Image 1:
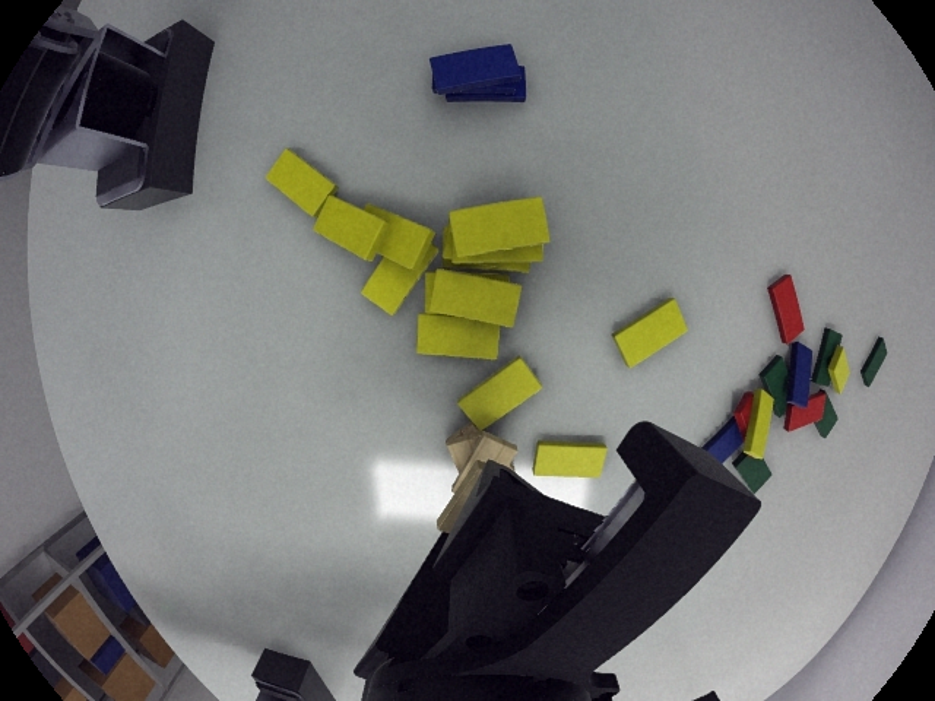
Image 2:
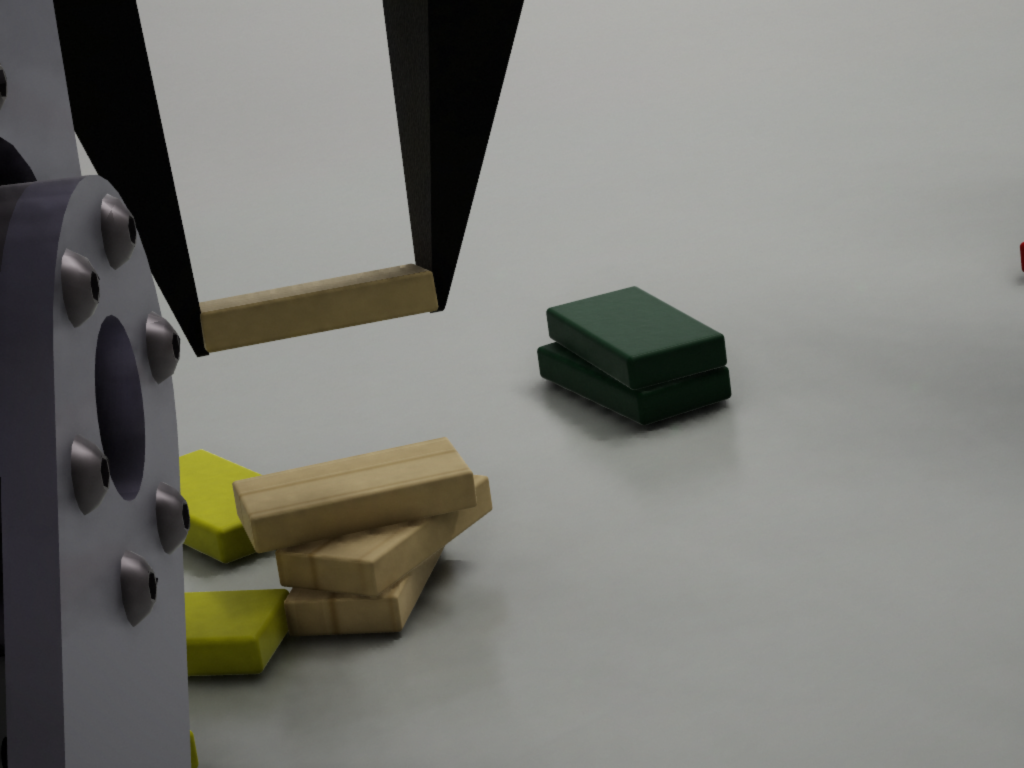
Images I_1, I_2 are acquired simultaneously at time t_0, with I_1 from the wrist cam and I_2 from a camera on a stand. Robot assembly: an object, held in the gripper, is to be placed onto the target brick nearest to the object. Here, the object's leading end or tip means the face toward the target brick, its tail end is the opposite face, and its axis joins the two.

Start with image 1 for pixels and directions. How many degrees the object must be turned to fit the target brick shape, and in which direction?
2° counterclockwise

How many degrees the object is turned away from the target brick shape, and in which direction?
2° clockwise

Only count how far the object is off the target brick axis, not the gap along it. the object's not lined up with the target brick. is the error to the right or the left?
to the left

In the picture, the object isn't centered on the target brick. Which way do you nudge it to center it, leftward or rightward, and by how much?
Rightward, 4.2 mm

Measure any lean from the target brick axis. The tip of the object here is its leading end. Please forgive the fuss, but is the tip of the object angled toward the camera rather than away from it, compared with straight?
Yes

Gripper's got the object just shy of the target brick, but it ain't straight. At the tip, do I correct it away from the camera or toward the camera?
Away

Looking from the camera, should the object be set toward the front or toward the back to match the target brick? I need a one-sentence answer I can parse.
It should be set toward the back.

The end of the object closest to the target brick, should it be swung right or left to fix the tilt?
It should be swung right.

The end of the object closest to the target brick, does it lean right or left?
It leans left.
